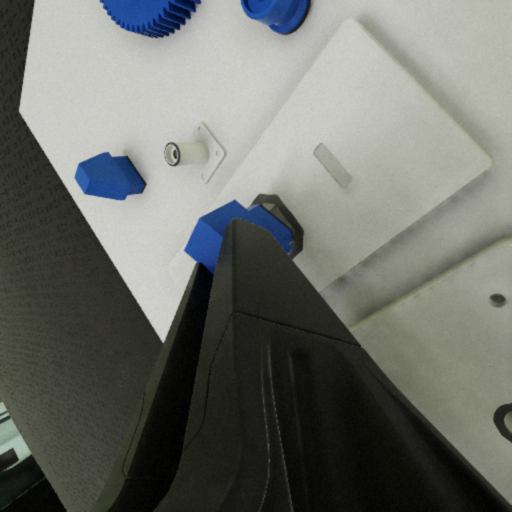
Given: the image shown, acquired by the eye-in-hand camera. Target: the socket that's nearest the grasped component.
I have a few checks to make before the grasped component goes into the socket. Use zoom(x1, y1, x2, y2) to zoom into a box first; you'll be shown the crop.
zoom(230, 170, 350, 290)
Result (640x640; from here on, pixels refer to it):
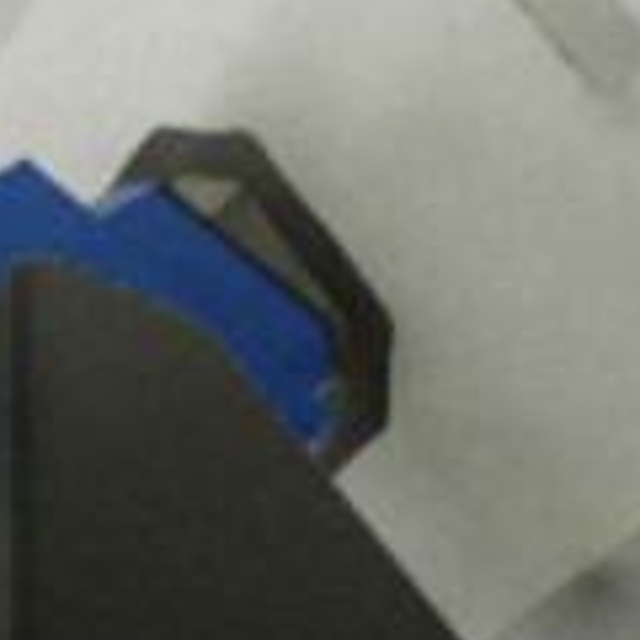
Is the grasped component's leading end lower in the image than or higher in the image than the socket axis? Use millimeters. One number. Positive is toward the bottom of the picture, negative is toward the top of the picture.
-0.8
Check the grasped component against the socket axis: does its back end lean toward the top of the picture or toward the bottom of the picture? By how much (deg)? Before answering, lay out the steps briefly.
Leading end at [214, 299]
10 mm back along its center line: [130, 362]
If it were straight, that would be at [107, 333]
The difference has a component of 34.2 px toward the bottom of the picture
At about 18.8 px/mm, that's 34.2 / 18.8 = 1.8 mm
Its back end leans asin(1.8 / 10) = 10° that way, so its leading end points toward the top of the picture
Answer: Down, 10°
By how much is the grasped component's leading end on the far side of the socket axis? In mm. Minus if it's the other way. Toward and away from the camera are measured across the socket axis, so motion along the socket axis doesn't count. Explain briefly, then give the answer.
Leading end at [214, 299], socket at [244, 303]
Gap along the axis ≈ 7.5 mm
Pushed straight in, it lands at [284, 276]
Its miss has a component of 46.0 px nearer to the camera
Scale that way ≈ 13.41 px/mm
Offset = 46.0 / 13.41 = 3.4 mm
Answer: -3.4
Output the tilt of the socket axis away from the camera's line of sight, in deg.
36°
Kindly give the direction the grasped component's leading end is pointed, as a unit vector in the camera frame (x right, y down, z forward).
[0.48, -0.40, 0.78]
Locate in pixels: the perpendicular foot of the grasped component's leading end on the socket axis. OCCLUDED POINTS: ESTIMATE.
[173, 326]
